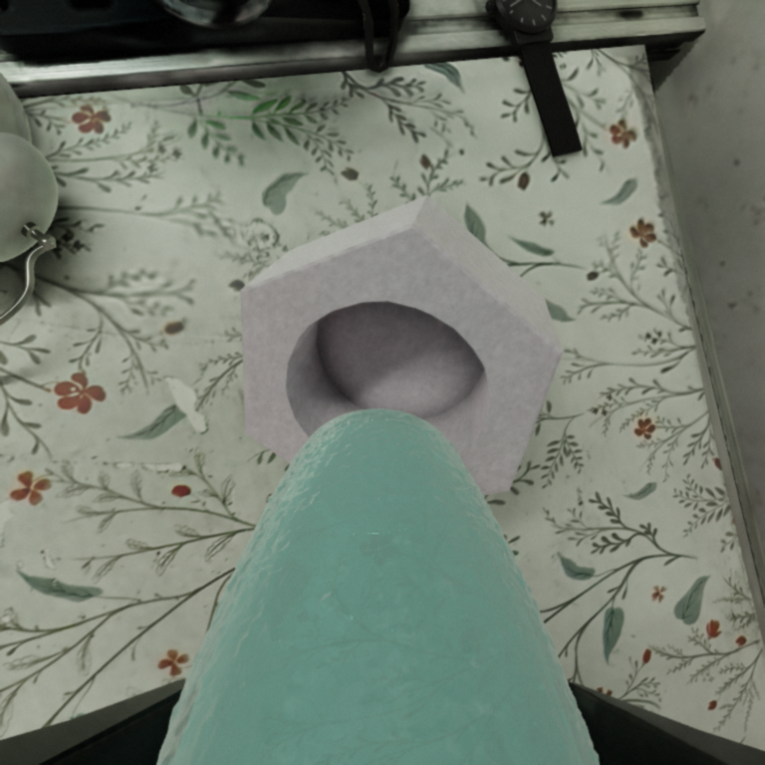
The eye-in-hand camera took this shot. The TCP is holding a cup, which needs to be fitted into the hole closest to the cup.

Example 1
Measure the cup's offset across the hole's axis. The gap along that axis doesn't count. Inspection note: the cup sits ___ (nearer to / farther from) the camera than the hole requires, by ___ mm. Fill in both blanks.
Farther from, 17.9 mm
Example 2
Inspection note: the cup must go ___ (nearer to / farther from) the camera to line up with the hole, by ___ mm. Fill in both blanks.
Nearer to, 17.9 mm
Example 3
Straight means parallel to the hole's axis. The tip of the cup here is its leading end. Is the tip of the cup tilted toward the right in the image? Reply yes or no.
no
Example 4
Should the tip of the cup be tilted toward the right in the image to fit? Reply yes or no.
yes
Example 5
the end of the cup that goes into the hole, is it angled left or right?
left
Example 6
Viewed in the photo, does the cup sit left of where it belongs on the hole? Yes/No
No
